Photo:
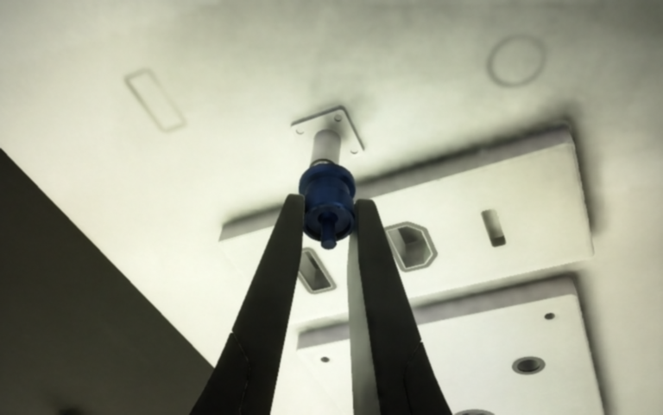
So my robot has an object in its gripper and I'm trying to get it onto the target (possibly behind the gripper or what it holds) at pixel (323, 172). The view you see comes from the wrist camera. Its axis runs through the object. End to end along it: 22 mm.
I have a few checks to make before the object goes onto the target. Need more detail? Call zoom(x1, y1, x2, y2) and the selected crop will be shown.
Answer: zoom(210, 70, 400, 260)
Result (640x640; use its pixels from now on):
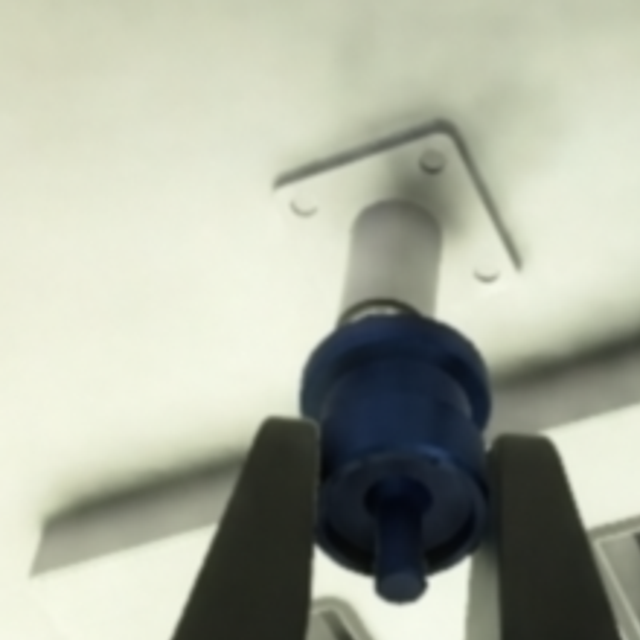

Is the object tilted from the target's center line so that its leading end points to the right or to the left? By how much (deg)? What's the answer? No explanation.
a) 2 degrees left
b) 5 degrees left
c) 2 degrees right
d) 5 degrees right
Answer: b

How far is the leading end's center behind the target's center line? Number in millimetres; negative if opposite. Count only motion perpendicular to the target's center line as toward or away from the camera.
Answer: -6.1

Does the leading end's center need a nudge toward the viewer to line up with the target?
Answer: no
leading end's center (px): [395, 384]
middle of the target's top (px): [383, 343]
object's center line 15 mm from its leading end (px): [398, 519]
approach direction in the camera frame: [0.07, -0.66, 0.75]
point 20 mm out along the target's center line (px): [362, 505]
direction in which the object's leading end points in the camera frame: [-0.02, -0.66, 0.75]
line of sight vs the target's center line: 38 degrees
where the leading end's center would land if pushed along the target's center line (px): [406, 286]
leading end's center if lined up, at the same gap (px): [370, 442]
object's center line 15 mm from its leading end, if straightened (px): [379, 518]
